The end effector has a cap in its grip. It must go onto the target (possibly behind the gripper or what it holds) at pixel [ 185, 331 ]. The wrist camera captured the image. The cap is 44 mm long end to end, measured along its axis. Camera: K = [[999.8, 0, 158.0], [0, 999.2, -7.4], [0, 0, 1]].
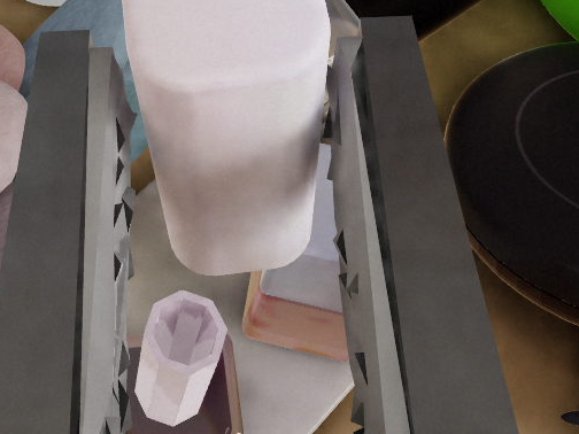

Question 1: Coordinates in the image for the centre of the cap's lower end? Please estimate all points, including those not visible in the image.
(236, 205)
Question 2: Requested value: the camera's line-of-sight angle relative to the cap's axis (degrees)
22
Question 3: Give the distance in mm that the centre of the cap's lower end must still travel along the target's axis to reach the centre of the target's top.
64.6 mm
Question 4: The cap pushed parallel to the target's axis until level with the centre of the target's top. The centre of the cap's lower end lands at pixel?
(190, 357)
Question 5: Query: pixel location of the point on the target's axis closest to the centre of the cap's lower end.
(228, 171)
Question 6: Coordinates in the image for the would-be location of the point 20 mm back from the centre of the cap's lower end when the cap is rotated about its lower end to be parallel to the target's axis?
(260, 125)
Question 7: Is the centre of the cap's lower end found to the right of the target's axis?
yes
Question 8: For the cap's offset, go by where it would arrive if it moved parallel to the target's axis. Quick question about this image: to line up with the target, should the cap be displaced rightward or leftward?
It should be displaced leftward.
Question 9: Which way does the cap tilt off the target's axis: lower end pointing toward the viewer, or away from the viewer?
away
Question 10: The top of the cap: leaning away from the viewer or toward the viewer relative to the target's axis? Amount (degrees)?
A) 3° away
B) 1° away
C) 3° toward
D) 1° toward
C
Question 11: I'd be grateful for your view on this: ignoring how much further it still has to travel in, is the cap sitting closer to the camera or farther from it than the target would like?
closer
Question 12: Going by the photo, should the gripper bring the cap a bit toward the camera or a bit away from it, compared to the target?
A bit away from the camera, 3.8 mm.
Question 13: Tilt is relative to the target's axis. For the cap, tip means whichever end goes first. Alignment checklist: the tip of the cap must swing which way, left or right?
left
